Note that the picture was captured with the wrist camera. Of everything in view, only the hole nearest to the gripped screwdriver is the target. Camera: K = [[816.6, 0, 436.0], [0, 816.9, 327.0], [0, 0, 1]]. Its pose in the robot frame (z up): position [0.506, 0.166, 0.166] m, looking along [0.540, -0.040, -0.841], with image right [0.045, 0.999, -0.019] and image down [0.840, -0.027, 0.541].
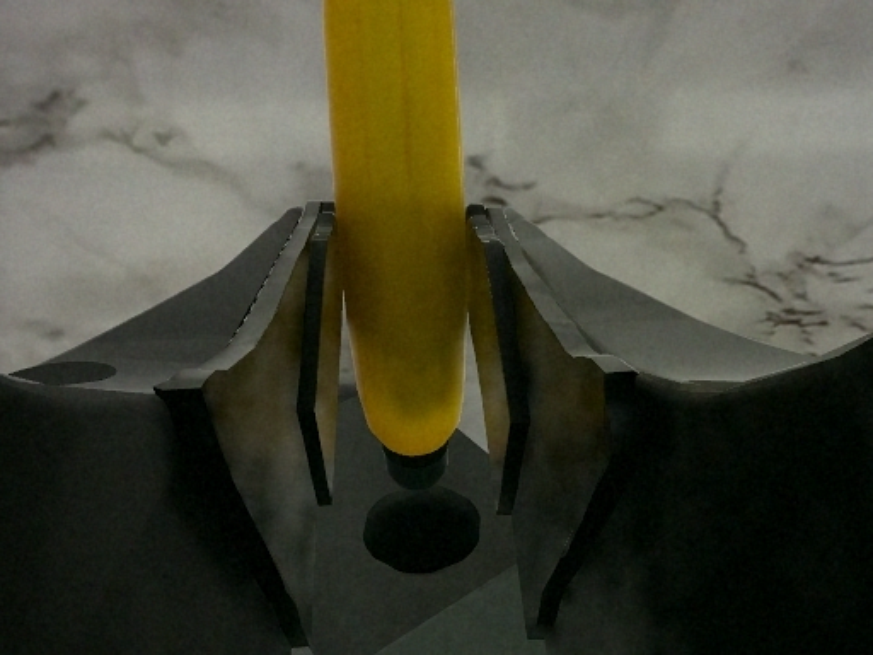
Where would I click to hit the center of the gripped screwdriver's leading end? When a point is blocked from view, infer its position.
(417, 475)
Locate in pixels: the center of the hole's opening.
(422, 526)
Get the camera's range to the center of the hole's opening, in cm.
16.7 cm
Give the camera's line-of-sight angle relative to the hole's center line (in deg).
44°
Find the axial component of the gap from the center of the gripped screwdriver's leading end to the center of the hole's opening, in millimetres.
10.6 mm
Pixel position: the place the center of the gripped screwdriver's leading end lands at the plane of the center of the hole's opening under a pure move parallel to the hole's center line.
(420, 514)
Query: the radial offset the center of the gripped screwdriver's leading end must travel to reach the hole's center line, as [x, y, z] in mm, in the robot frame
[0.0, 0.4, 3.2]
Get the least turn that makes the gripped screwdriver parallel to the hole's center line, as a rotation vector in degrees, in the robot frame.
[0, -5, 1]
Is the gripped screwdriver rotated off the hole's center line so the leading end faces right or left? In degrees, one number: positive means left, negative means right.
1
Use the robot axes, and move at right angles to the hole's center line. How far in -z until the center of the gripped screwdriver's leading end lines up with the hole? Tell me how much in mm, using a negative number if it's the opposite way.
-3.2
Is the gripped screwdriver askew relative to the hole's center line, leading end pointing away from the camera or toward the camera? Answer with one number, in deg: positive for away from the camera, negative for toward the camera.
5
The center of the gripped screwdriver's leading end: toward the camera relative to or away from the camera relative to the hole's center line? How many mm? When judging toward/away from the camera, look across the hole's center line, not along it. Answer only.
away, 3.2 mm
